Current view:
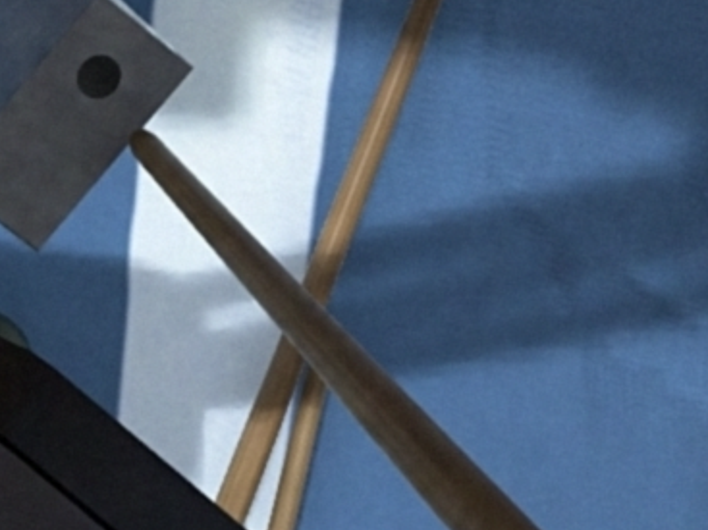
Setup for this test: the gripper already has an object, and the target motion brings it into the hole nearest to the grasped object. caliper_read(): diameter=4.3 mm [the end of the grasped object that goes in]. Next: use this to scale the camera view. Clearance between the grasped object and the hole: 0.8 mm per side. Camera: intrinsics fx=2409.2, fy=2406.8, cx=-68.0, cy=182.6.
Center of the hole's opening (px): (99, 76)
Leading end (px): (138, 138)
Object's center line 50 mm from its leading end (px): (273, 287)
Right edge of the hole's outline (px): (121, 75)
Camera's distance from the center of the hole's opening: 30.8 cm
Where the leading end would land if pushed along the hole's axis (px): (134, 134)

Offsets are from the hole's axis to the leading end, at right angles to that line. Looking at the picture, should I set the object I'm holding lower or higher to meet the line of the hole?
higher

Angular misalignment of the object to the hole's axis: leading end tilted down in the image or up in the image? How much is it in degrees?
Up, 0.3 degrees
